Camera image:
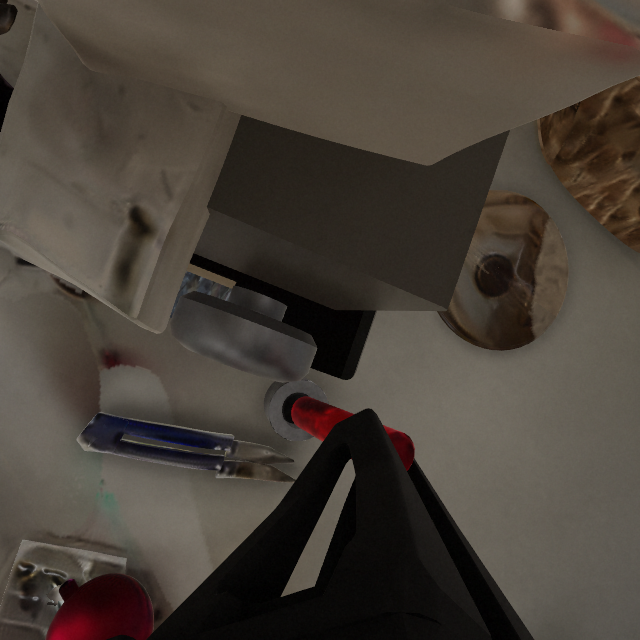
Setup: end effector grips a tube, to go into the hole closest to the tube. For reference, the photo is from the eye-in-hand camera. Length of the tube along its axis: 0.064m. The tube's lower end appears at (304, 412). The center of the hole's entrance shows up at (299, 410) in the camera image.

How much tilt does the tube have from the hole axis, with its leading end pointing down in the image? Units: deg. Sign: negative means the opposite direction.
0.8

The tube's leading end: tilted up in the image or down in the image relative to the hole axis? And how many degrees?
down, 0.8°

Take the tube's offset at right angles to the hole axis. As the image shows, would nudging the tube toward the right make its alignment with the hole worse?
No

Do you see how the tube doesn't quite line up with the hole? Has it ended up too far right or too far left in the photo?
It's ended up too far left.

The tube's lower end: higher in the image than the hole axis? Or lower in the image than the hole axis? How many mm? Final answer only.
higher, 7 mm

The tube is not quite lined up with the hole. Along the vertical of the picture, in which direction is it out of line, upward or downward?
Upward

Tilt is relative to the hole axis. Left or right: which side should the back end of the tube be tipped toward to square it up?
Left

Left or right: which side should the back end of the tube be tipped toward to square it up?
Left

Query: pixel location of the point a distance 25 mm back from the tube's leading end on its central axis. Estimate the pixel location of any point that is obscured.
(331, 424)

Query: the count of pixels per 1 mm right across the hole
2.0

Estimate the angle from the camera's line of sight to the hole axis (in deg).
15.3°

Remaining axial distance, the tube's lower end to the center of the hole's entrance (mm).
40 mm

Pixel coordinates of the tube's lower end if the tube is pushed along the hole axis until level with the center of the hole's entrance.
(288, 396)

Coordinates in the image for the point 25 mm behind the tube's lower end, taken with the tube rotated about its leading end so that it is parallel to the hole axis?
(318, 426)
